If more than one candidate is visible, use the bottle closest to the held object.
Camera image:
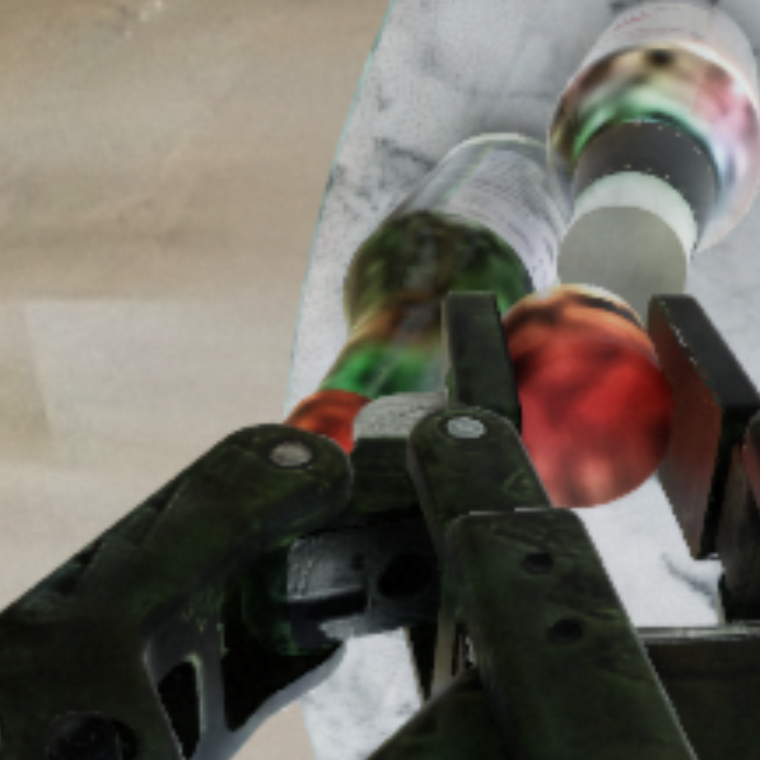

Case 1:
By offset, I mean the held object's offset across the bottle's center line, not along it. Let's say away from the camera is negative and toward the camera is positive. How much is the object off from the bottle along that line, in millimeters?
-8 mm

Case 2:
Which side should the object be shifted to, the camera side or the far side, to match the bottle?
The camera side, 8 mm.

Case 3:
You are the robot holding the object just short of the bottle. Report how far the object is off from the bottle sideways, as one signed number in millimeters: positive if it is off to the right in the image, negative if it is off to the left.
-4 mm

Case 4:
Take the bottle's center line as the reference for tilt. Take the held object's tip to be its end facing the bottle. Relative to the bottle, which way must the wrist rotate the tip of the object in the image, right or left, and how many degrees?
Right, 17 degrees
